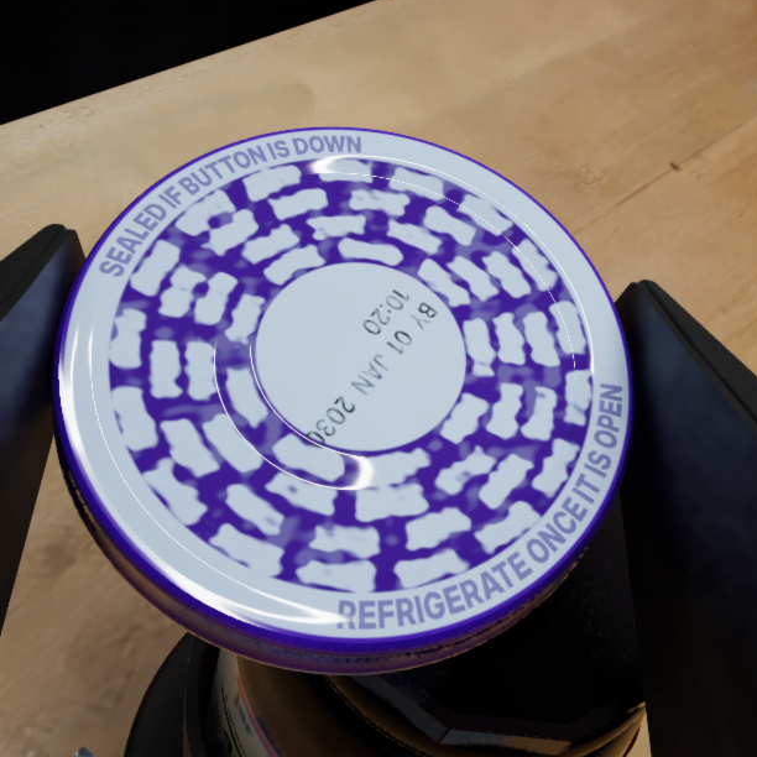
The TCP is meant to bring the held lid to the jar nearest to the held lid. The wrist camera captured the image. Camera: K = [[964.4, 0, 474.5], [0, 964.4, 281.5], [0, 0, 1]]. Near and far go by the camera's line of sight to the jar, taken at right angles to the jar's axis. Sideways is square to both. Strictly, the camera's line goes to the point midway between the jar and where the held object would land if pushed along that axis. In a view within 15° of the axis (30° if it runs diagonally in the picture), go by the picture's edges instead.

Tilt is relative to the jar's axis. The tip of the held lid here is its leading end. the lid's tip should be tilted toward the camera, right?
yes
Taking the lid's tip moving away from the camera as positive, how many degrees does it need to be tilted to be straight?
-9°
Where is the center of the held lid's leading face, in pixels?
[355, 378]
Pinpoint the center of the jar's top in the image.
[511, 515]
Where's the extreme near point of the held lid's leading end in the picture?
[205, 642]
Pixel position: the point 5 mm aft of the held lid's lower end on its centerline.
[360, 360]
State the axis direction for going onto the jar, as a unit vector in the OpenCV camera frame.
[-0.27, 0.63, 0.73]
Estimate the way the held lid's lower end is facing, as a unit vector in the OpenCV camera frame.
[-0.22, 0.52, 0.83]
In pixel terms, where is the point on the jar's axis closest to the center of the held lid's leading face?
[568, 426]
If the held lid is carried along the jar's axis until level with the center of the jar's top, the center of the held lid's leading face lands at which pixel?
[324, 476]
